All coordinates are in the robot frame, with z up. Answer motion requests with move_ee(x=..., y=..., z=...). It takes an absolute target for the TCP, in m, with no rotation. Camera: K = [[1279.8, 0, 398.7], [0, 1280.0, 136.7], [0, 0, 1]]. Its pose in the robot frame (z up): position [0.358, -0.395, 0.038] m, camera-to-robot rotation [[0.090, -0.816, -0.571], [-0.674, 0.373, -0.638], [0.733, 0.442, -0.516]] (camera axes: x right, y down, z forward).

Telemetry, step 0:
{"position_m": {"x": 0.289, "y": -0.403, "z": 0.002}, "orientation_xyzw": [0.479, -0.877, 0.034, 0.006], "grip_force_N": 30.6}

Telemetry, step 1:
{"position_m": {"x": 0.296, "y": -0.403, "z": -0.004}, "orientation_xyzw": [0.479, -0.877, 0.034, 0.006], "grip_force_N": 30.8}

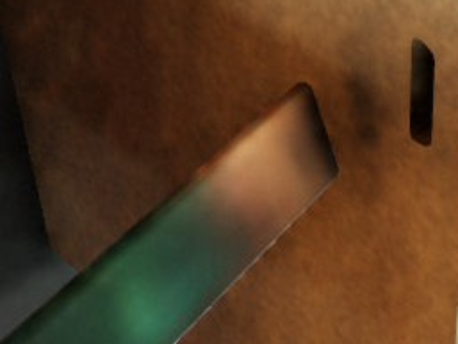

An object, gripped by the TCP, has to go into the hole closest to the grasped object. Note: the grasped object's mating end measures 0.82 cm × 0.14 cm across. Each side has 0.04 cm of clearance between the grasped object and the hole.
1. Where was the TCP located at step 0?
{"x": 0.289, "y": -0.403, "z": 0.002}
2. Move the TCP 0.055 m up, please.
move_ee(x=0.296, y=-0.403, z=0.051)
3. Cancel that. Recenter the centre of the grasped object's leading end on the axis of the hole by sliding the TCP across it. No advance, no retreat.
move_ee(x=0.301, y=-0.402, z=0.003)
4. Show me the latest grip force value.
30.8 N
